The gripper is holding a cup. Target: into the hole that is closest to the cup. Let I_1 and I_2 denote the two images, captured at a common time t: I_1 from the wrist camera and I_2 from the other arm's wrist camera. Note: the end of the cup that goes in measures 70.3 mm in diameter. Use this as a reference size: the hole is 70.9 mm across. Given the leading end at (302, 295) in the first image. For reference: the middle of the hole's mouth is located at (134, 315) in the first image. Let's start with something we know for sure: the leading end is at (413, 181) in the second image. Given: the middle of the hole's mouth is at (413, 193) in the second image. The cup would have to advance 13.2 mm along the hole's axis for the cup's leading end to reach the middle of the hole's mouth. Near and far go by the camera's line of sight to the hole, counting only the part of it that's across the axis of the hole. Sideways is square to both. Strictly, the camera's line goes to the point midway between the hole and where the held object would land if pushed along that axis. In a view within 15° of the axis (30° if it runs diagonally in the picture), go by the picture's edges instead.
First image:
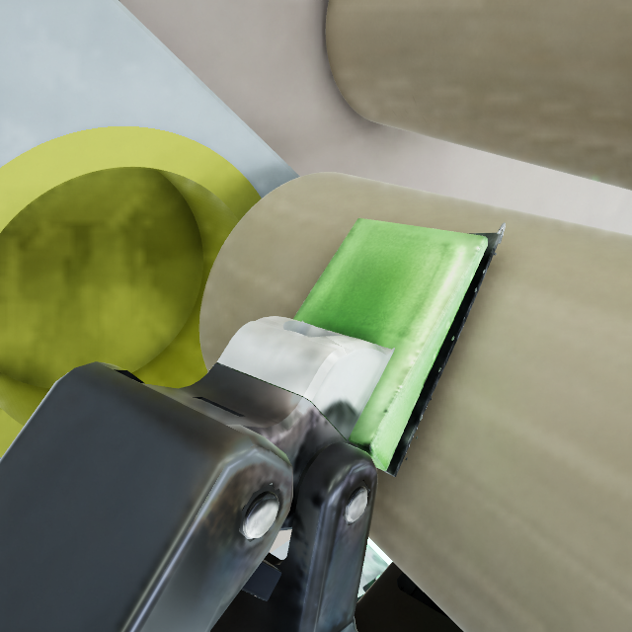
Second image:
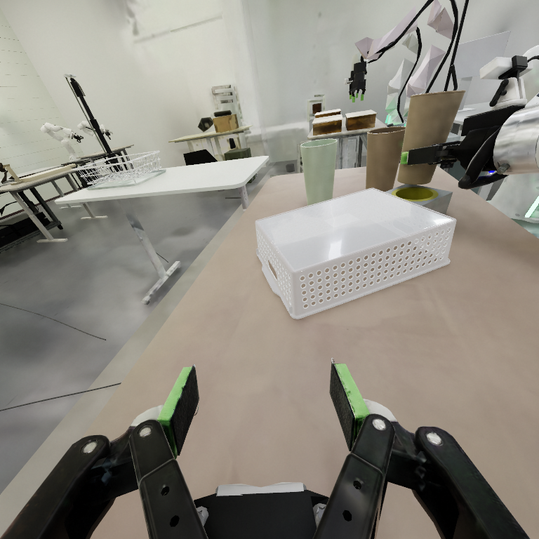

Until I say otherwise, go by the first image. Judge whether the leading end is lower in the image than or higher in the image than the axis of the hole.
higher

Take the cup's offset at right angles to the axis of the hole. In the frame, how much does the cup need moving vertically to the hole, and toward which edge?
27.8 mm, toward the bottom edge

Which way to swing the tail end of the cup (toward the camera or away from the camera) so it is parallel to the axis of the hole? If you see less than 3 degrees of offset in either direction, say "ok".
toward

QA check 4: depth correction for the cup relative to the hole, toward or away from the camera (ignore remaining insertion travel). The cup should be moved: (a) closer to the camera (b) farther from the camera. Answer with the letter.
a

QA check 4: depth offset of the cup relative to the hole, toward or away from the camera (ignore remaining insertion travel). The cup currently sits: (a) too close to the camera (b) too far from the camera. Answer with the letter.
b
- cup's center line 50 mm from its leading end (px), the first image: (457, 378)
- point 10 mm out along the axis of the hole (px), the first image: (151, 329)
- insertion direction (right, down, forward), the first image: [-0.60, -0.34, 0.72]
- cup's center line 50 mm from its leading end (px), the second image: (419, 157)
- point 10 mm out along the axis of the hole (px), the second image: (415, 189)
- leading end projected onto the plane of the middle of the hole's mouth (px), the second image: (412, 187)
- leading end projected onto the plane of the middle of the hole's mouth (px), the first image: (274, 280)

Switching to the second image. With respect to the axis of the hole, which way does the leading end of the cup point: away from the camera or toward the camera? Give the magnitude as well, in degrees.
toward, 6 degrees

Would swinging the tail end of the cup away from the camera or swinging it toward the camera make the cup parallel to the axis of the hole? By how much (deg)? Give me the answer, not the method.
toward, 6 degrees
